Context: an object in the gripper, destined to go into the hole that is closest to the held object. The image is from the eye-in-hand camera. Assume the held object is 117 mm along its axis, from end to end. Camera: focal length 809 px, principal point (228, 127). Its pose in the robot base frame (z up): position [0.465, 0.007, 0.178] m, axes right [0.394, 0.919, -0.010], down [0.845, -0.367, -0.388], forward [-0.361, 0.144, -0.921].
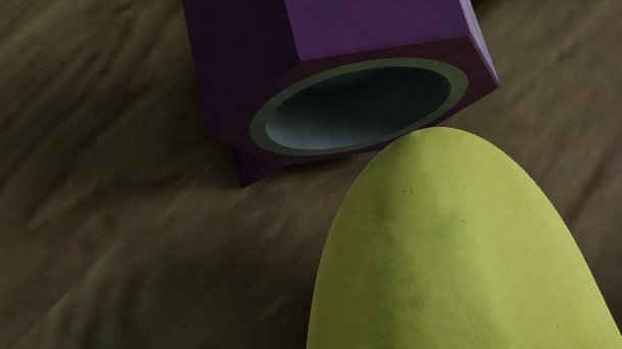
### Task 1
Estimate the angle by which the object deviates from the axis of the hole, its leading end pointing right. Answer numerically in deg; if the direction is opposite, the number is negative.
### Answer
12
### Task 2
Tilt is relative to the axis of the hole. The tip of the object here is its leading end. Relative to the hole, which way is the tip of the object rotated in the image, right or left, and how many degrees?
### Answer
Right, 12 degrees
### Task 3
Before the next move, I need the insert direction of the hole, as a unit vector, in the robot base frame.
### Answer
[-0.98, 0.21, 0.00]
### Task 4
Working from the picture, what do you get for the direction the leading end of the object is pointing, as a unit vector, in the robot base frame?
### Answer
[-0.91, 0.42, -0.01]
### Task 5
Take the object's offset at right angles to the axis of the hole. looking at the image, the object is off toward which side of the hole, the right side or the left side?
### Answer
the right side
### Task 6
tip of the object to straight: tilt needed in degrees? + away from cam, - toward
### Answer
-4°
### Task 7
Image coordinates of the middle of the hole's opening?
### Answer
(357, 110)
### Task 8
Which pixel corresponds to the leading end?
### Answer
(435, 132)
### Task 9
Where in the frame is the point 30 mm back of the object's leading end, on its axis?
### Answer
(448, 292)
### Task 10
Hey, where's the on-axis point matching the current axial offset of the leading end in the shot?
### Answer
(368, 149)
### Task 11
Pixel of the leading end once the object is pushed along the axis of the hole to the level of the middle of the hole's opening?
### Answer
(422, 93)
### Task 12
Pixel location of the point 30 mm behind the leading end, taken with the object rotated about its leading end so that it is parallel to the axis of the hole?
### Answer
(484, 289)
